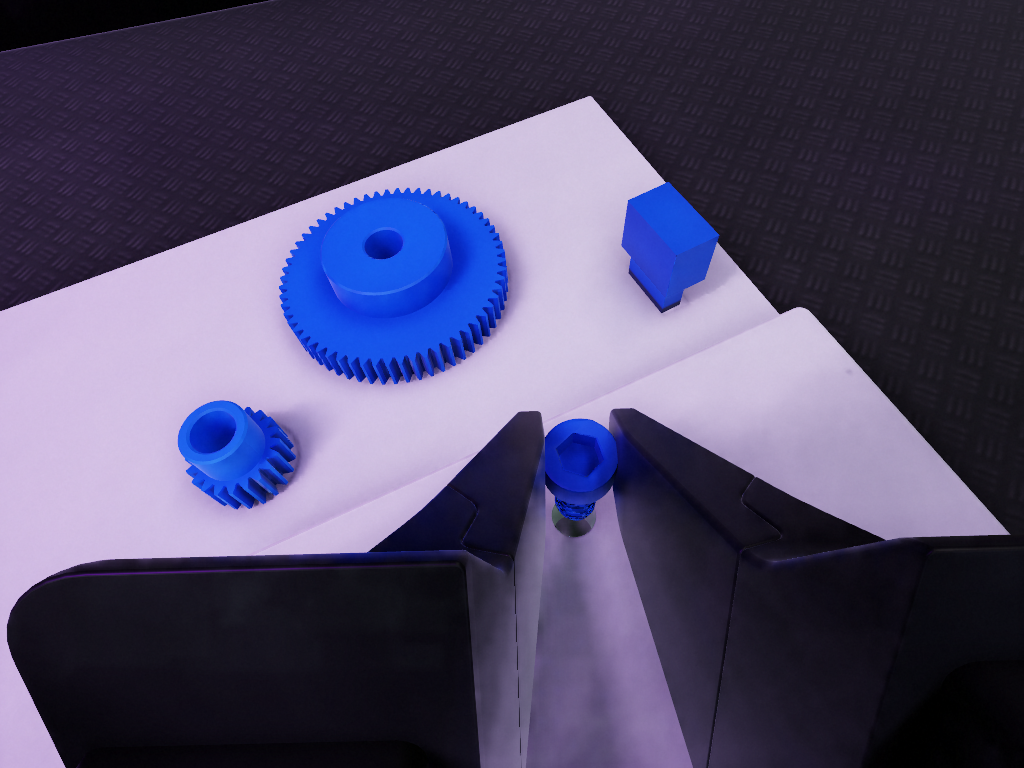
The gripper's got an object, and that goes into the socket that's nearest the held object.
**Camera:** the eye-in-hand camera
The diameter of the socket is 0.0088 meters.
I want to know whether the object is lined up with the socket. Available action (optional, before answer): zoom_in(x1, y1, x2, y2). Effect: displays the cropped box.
zoom_in(510, 420, 650, 560)
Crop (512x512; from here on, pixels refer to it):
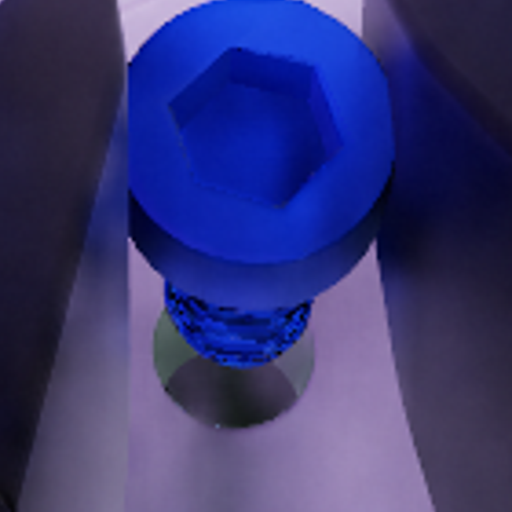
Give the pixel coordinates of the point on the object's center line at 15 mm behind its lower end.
(243, 215)
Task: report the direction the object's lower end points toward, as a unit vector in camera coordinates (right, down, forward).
[0.07, 0.43, 0.90]
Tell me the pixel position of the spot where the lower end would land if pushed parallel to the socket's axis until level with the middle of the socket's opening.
(236, 315)
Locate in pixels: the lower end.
(238, 293)
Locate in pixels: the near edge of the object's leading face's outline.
(233, 368)
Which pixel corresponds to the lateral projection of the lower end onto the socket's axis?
(234, 326)
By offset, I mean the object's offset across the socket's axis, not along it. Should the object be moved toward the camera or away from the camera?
toward the camera
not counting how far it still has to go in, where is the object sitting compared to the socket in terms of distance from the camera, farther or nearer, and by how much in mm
farther, 1.9 mm
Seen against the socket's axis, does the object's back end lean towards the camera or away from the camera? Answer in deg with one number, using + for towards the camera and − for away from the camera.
+4
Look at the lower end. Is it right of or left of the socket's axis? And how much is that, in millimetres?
0.1 mm right
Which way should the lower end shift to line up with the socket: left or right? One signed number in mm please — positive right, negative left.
-0.1
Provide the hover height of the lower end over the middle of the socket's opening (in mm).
3.8
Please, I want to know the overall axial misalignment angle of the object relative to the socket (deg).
4
